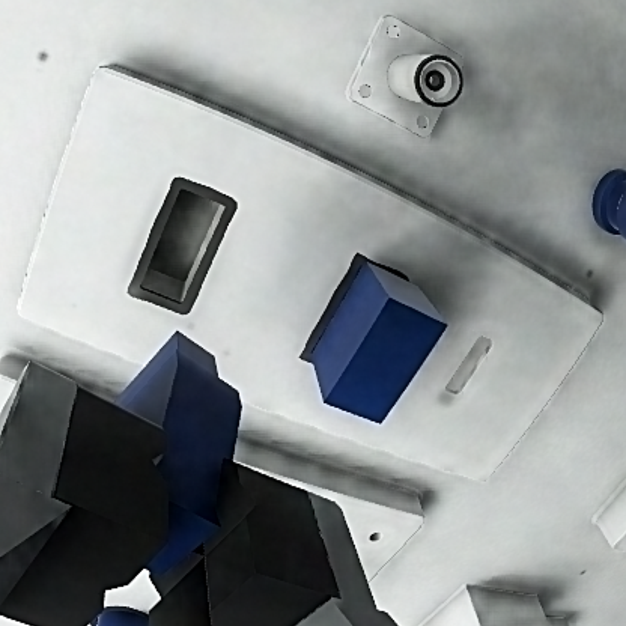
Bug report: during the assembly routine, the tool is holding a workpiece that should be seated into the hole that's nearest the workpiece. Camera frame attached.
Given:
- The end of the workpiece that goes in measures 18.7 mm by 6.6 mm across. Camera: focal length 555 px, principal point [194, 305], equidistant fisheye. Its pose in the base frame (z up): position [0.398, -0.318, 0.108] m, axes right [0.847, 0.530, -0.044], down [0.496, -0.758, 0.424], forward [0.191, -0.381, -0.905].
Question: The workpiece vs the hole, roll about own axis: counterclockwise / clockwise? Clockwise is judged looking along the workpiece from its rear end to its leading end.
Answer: Clockwise

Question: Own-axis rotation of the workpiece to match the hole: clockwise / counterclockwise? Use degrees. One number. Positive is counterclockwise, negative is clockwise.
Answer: 17

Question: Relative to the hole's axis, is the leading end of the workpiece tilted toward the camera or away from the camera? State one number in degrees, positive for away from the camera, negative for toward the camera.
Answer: 2

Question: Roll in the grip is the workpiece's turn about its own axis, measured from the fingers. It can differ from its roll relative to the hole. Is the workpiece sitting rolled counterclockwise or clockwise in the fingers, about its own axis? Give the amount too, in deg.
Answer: Clockwise, 7°

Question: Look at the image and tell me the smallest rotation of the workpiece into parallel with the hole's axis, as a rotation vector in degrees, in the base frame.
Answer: [4, -5, 0]

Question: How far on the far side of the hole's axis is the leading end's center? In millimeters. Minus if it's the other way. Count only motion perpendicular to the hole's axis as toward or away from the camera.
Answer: 10.9

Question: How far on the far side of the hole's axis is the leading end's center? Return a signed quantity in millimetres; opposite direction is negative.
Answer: 10.9

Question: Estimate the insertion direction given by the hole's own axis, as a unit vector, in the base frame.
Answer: [0.00, 0.00, -1.00]

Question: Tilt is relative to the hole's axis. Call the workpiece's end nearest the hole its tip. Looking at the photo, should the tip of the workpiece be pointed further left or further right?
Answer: It should be pointed further right.

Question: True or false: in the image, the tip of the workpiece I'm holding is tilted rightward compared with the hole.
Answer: False
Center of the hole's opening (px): [181, 248]
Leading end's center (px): [153, 390]
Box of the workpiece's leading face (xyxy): [96, 329, 215, 443]
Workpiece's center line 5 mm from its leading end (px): [153, 411]
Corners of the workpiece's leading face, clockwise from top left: [177, 329], [215, 356], [133, 443], [96, 421]
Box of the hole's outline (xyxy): [138, 187, 226, 305]
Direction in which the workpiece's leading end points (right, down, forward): [-0.06, -0.41, 0.91]
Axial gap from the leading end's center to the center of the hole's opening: 28.9 mm
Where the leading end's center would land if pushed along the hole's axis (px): [170, 302]
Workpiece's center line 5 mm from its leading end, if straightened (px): [149, 411]
